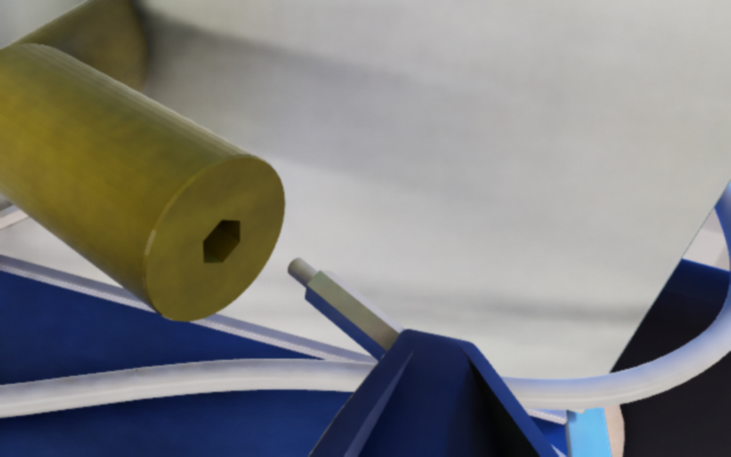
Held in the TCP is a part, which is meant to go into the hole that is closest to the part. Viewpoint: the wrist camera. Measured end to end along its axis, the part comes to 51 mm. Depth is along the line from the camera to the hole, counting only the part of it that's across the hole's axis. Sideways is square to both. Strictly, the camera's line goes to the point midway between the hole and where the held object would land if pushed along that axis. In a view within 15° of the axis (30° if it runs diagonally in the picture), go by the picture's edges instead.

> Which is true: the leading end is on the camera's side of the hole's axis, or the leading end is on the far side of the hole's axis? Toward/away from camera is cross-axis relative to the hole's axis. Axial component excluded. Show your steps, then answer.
Leading end at [293, 265], hole at [222, 241]
Gap along the axis ≈ 14.3 mm
Pushed straight in, it lands at [226, 223]
Its miss has a component of 6.4 px towards the camera
Scale that way ≈ 3.88 px/mm
Offset = 6.4 / 3.88 = 1.6 mm
=> Camera's side
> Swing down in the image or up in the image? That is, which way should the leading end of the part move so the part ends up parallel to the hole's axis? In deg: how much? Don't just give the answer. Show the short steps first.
Leading end at [293, 265]
10 mm back along its center line: [341, 304]
If it were straight, that would be at [346, 297]
The difference has a component of 8.1 px down in the image
At about 7.2 px/mm, that's 8.1 / 7.2 = 1.1 mm
Its back end leans asin(1.1 / 10) = 6° that way, so its leading end points up in the image
=> Down, 6°
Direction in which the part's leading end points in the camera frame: [-0.72, -0.52, 0.46]
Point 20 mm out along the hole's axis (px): [317, 302]
